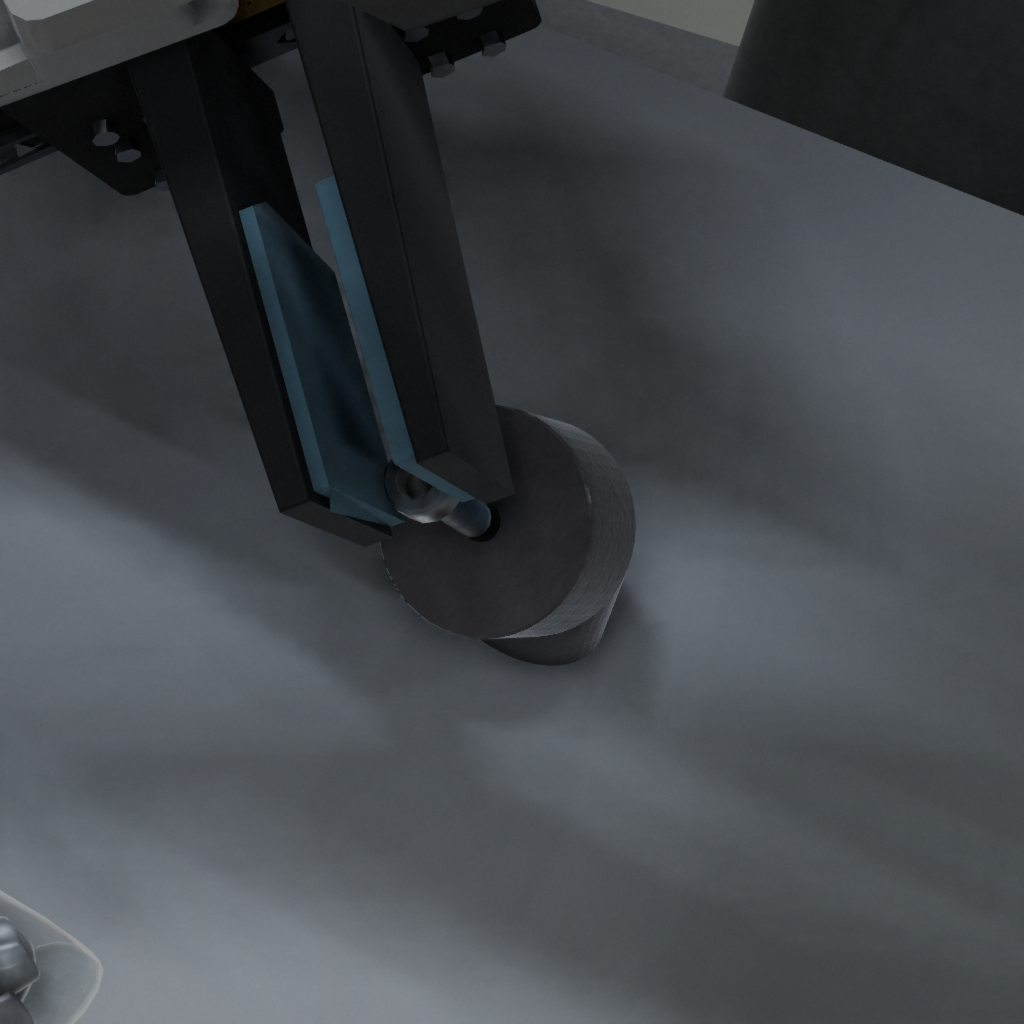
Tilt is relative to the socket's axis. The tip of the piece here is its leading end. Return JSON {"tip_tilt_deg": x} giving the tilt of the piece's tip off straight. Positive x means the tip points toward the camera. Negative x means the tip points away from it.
{"tip_tilt_deg": -6}
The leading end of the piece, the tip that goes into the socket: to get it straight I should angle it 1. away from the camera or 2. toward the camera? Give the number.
2
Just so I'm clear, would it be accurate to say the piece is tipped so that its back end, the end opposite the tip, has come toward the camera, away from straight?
Yes
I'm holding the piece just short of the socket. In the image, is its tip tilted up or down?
Down
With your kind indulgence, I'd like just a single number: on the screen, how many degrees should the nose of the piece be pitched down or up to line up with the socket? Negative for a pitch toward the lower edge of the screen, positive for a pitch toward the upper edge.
+10°
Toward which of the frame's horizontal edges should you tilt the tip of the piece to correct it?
Toward the top edge
